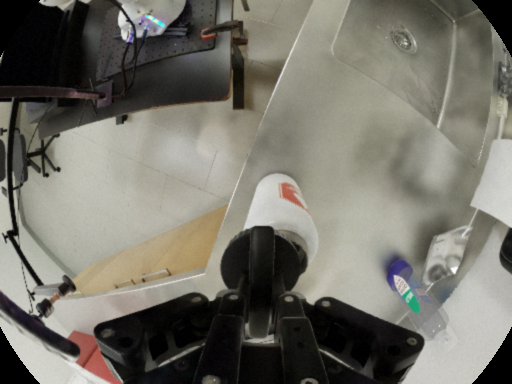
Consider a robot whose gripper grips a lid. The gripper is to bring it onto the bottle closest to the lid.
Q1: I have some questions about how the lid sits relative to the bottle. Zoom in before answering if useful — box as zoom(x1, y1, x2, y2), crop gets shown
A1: zoom(180, 194, 370, 384)
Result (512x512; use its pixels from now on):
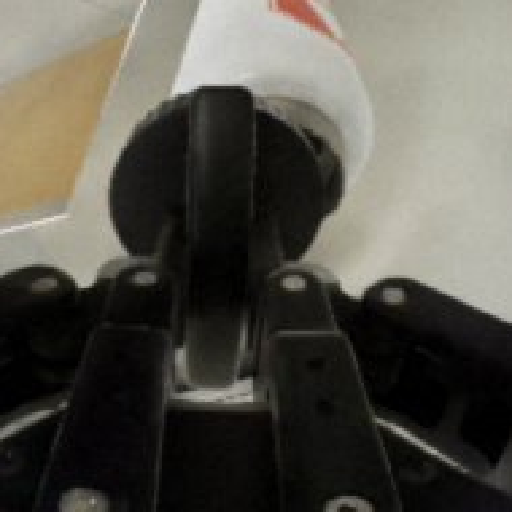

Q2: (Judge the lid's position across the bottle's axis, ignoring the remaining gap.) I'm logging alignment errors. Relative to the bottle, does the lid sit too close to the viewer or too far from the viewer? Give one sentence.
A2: It sits too close to the viewer.

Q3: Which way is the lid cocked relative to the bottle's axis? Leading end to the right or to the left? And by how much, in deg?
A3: Left, 4.1°

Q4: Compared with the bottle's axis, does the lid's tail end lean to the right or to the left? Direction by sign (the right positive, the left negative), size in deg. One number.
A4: +4.1

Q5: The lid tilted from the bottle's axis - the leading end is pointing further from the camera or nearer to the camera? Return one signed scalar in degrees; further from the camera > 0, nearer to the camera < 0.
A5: +14.7

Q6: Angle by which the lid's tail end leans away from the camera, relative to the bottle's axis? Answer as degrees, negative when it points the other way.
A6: -14.7

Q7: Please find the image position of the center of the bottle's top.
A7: [270, 187]

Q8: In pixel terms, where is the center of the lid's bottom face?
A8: [216, 182]

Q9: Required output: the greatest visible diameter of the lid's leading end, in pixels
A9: 197 px

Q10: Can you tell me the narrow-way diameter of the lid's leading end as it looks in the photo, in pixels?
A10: 179 px

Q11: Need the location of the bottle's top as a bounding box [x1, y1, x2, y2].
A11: [194, 121, 348, 242]

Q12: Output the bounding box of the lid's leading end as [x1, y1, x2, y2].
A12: [117, 86, 314, 266]

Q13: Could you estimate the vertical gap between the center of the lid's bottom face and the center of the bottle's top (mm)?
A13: 10 mm

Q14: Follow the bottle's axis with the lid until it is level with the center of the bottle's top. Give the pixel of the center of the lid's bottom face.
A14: [218, 166]

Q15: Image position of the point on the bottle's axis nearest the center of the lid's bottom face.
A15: [271, 204]
